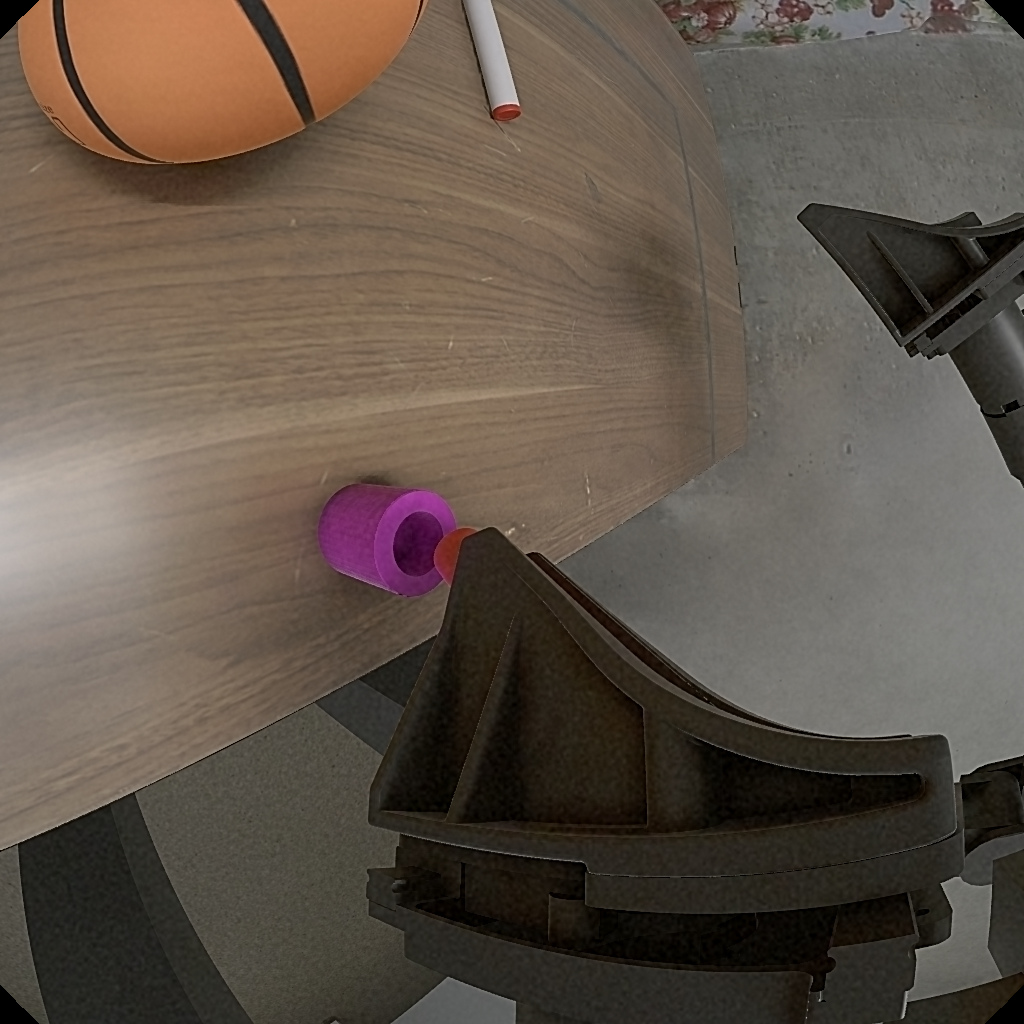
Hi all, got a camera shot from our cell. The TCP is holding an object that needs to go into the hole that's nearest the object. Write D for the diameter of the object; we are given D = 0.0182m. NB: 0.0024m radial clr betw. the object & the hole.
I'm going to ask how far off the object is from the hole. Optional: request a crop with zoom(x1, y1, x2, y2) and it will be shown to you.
zoom(380, 460, 520, 600)
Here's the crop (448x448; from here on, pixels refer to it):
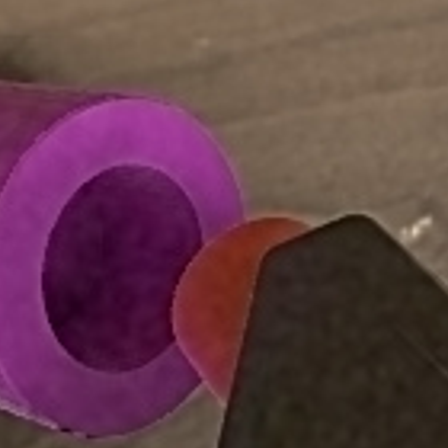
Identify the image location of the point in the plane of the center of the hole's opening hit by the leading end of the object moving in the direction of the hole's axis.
(131, 267)
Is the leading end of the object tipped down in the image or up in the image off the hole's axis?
Up
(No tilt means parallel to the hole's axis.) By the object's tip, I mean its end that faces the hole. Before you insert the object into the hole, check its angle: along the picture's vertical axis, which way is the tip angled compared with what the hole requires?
Up
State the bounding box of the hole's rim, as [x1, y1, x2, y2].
[41, 163, 203, 373]
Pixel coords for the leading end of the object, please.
(254, 295)
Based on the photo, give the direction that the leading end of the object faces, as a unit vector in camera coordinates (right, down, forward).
[-0.49, -0.44, 0.75]
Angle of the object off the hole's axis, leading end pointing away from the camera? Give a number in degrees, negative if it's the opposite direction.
12
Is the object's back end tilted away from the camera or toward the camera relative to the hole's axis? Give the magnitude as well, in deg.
Toward, 12 degrees
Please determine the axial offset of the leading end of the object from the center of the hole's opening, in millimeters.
19.0 mm
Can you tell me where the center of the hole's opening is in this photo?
(126, 269)
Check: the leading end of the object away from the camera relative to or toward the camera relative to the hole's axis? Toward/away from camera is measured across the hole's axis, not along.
Away
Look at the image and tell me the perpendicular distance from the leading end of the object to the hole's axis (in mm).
0.8 mm
